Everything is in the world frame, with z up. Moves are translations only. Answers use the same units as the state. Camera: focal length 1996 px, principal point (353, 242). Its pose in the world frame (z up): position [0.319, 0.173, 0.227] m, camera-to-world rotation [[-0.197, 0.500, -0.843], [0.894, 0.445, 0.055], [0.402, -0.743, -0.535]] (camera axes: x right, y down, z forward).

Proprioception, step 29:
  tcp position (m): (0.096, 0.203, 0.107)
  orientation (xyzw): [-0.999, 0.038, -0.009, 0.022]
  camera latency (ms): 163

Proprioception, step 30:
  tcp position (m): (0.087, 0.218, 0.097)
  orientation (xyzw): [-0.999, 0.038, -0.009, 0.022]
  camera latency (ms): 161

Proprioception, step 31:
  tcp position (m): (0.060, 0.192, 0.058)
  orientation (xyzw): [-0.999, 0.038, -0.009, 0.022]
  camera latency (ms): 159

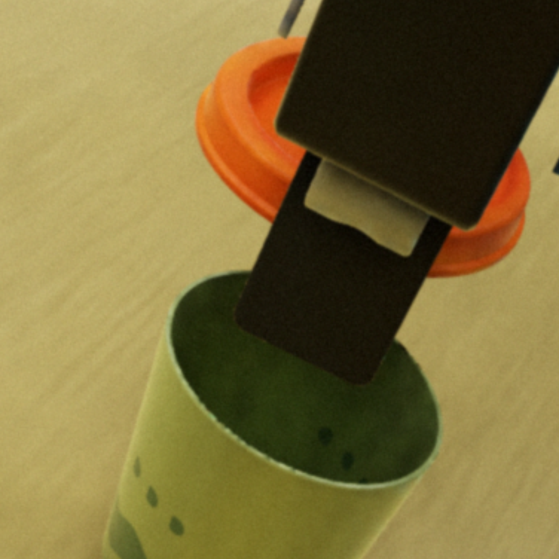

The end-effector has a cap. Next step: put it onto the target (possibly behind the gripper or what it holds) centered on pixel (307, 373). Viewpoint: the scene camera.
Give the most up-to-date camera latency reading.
159 ms
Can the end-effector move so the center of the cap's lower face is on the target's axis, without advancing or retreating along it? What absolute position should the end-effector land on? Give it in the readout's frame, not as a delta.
(0.078, 0.199, 0.058)
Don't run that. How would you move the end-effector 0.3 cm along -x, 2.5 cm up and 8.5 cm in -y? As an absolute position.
(0.057, 0.107, 0.083)
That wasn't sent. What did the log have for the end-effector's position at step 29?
(0.096, 0.203, 0.107)
